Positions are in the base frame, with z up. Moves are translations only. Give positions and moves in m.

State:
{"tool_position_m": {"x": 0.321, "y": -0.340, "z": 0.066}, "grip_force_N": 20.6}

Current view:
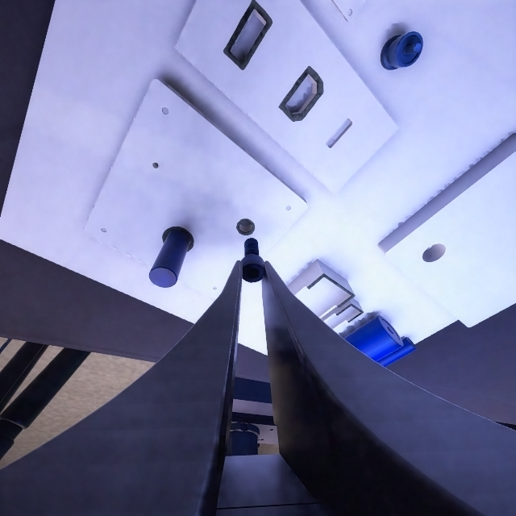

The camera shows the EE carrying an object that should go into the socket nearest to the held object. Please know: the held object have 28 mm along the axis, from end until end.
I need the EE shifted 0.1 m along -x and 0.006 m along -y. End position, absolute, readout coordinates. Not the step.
{"x": 0.221, "y": -0.346, "z": 0.066}
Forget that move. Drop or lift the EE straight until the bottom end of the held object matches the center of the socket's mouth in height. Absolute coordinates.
{"x": 0.321, "y": -0.340, "z": 0.035}
